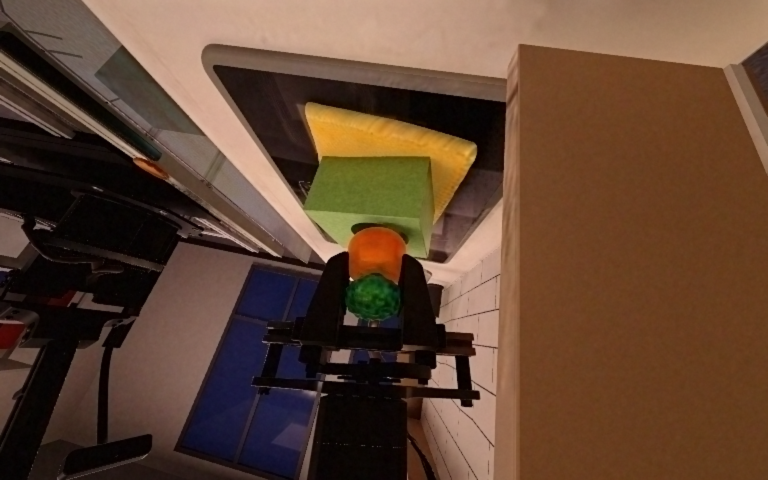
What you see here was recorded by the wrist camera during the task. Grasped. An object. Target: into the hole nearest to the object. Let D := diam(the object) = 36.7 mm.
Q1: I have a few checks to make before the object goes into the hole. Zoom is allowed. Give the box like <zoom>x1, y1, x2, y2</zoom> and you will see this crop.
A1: <zoom>310, 200, 470, 360</zoom>
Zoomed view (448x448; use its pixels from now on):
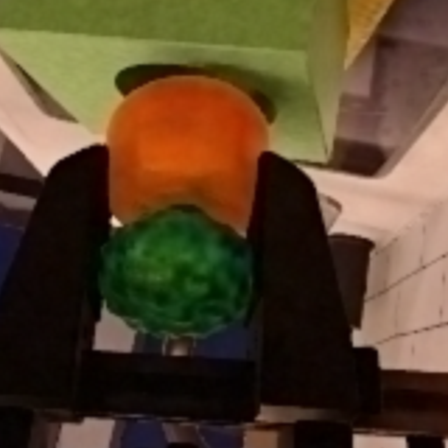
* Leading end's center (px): [190, 122]
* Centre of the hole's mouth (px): [195, 101]
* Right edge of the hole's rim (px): [275, 119]
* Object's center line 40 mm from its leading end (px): [179, 283]
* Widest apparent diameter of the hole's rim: 166 px
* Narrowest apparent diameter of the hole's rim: 60 px
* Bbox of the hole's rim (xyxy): [115, 63, 276, 132]
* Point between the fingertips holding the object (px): [186, 163]
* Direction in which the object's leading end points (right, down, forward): [0.03, -0.76, 0.65]
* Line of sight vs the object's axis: 50°
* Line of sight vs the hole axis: 69°
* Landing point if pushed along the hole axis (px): [197, 90]
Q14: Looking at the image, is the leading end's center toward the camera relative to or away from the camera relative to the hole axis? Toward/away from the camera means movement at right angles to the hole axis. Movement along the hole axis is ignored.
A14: Toward
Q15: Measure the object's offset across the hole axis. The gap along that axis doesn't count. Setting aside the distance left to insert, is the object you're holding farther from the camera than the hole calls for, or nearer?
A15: Nearer
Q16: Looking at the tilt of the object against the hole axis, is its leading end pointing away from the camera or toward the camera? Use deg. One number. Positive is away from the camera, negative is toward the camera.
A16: 21
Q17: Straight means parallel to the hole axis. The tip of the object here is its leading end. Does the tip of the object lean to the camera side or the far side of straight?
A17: It leans to the far side, by 21°.
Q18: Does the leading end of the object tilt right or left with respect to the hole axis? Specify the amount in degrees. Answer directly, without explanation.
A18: Left, 7°
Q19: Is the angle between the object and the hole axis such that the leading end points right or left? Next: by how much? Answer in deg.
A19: Left, 7°
